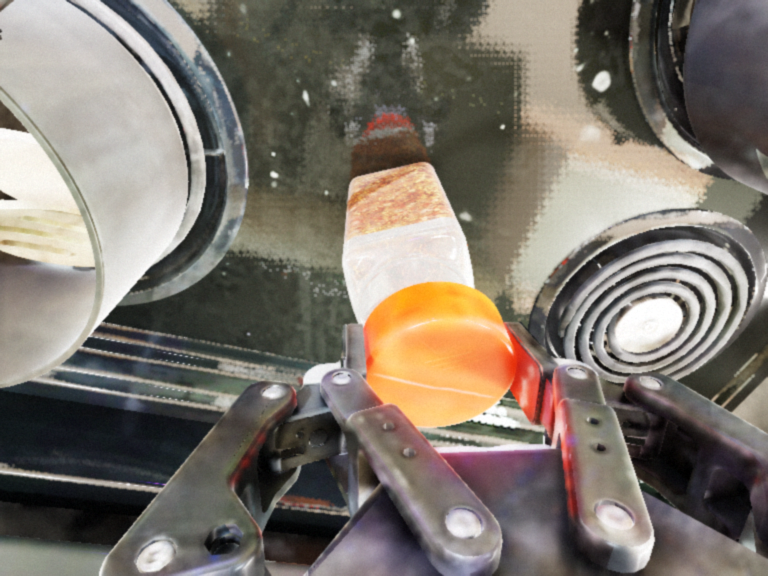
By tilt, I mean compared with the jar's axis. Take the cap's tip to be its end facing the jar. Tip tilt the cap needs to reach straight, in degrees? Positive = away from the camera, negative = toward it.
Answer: +4°
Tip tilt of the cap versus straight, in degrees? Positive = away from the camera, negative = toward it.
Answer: -4°
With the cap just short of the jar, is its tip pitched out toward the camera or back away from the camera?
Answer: Out toward the camera
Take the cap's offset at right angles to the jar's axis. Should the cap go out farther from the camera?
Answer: Yes
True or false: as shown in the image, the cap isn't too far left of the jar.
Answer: True
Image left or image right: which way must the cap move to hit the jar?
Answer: Image left
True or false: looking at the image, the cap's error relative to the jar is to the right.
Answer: True
